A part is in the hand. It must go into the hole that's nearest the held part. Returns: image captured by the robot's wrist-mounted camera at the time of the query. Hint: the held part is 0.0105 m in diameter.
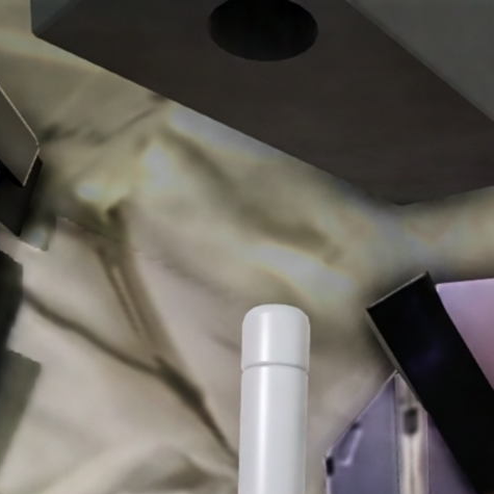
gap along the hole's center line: 3.44 cm
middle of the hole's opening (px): (262,31)

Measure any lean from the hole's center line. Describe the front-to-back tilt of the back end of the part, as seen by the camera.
Leaning toward the camera

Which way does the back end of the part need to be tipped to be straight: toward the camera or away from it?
The back end needs to be tipped away from the camera.
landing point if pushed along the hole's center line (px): (283,64)
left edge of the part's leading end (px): (244,311)

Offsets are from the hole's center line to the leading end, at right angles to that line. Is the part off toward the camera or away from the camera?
away from the camera

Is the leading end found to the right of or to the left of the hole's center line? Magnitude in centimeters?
0.30 cm right

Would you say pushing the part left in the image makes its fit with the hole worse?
No
